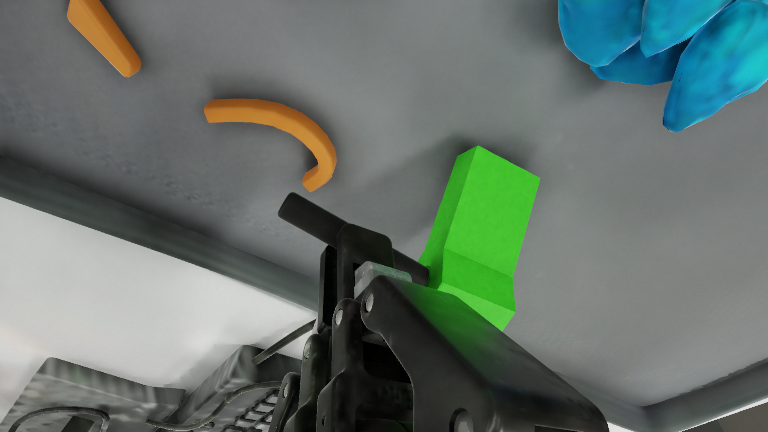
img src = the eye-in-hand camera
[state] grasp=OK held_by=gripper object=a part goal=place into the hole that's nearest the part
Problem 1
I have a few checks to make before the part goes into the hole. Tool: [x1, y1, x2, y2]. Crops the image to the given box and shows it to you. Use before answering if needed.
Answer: [370, 240, 470, 340]
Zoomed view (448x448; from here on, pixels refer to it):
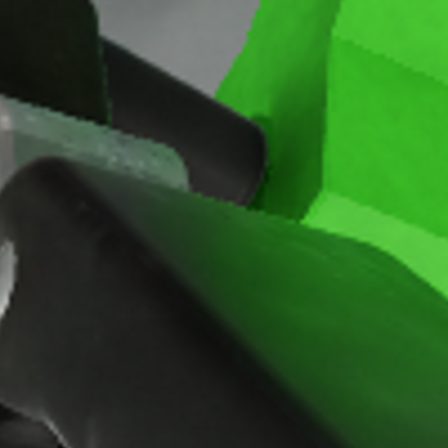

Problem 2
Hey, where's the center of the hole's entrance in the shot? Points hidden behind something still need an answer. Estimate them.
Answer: [238, 178]

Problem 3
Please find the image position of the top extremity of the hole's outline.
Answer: [263, 113]

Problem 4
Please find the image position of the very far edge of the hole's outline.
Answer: [213, 168]

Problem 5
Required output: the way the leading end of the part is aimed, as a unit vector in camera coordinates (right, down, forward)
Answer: [0.85, 0.49, 0.20]

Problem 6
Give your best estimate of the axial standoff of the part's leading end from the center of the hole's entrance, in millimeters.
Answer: 2.3

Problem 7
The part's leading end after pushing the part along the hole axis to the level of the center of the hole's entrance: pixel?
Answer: [261, 192]

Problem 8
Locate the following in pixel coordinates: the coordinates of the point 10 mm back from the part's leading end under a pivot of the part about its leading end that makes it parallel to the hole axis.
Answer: [150, 147]

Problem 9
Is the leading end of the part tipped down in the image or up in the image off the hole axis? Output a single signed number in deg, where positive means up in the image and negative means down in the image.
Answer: -7

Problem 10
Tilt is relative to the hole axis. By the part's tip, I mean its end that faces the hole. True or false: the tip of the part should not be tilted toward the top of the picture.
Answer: False

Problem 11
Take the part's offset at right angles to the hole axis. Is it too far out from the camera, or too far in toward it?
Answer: Too far in toward the camera, 6.5 mm.
